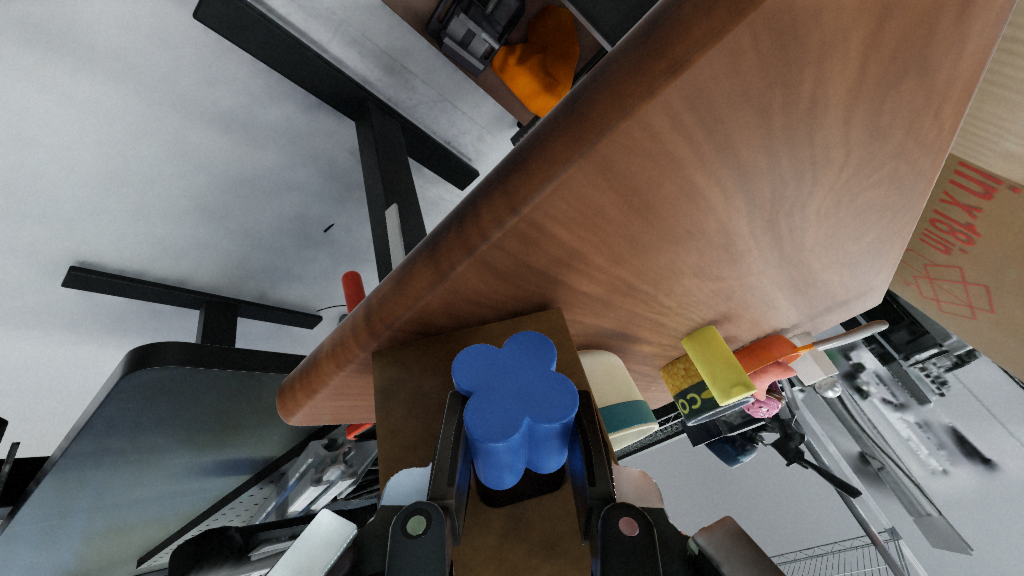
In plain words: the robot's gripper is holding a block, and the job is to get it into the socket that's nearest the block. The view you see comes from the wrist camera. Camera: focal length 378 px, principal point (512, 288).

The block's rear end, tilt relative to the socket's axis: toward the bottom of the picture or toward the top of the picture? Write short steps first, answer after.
Leading end at (514, 434)
30 mm back along its center line: (513, 396)
If it were straight, that would be at (513, 416)
The difference has a component of 20.7 px toward the top of the picture
At about 3.13 px/mm, that's 20.7 / 3.13 = 6.6 mm
Its rear end leans asin(6.6 / 30) = 13° that way, so its leading end points toward the bottom of the picture
Answer: up
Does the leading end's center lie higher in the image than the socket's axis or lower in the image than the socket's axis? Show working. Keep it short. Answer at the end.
Leading end at (514, 434), socket at (514, 444)
Gap along the axis ≈ 9.2 mm
Pushed straight in, it lands at (514, 439)
Its miss has a component of 5.1 px toward the top of the picture
Scale that way ≈ 2.63 px/mm
Offset = 5.1 / 2.63 = 1.9 mm
Answer: higher
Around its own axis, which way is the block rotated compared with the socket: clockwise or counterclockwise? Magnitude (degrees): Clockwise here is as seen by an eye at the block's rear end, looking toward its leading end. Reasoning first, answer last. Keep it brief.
Across its leading end, its midline runs from (470, 449) to (556, 420)
Matched to the socket, that would run from (469, 446) to (558, 423)
So it's rolled about 4° counterclockwise
Answer: counterclockwise, 4°
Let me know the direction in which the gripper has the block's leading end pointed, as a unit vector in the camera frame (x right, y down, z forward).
[0.02, 0.70, 0.71]
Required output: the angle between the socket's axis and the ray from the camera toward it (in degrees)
9°
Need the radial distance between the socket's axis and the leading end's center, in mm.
1.9 mm
